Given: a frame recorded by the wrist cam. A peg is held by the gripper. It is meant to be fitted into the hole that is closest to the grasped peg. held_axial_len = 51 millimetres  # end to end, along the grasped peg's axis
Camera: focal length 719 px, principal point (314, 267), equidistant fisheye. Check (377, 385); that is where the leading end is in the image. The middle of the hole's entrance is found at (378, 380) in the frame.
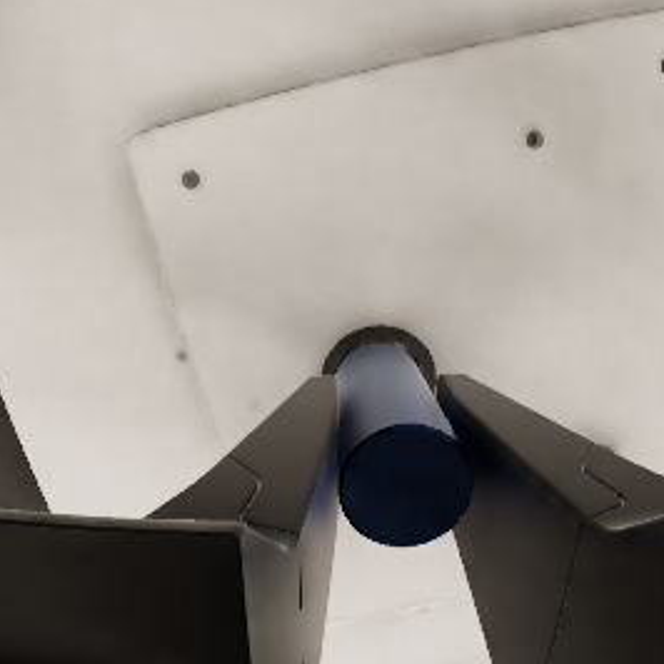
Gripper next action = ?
Tilt the peg's tail end 2° left and 8° away from the camera, pivoting on its leading end. Then push it straight in.
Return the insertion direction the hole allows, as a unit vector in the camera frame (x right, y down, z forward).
[0.03, -0.23, 0.97]
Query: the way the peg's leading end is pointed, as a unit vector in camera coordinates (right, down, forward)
[0.01, -0.09, 1.00]
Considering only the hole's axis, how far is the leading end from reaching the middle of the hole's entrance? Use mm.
2.2 mm
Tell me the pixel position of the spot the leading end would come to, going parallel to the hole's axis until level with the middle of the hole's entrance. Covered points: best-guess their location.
(377, 380)
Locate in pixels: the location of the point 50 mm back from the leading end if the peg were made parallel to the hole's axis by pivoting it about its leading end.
(398, 541)
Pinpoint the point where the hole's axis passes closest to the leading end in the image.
(379, 385)
